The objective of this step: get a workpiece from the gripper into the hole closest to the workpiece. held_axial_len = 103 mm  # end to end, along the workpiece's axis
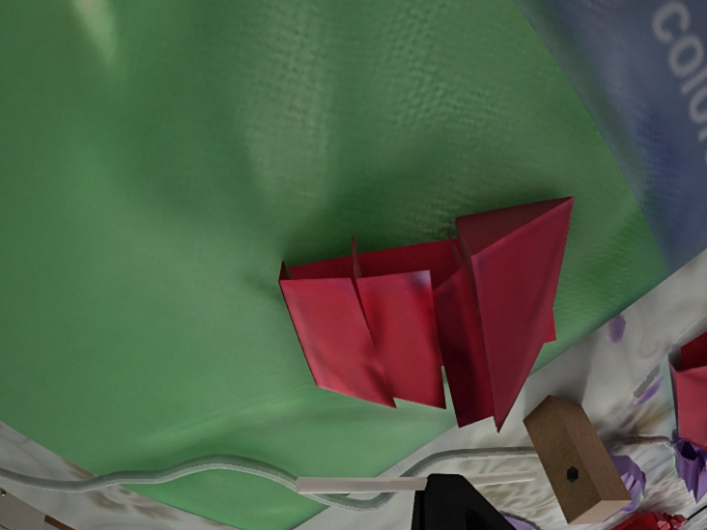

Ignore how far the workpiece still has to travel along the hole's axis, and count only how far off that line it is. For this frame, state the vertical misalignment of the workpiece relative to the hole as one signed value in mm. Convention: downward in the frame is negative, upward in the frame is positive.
-1.8 mm
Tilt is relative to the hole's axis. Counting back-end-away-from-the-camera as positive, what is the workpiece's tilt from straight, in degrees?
-10 degrees
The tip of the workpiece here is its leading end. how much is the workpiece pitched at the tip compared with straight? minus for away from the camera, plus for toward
-10°
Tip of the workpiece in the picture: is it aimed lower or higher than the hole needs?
higher
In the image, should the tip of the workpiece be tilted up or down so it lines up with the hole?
down
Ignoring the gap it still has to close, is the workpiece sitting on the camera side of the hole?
No
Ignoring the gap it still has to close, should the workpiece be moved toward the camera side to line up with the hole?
Yes
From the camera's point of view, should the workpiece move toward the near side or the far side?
Toward the near side.
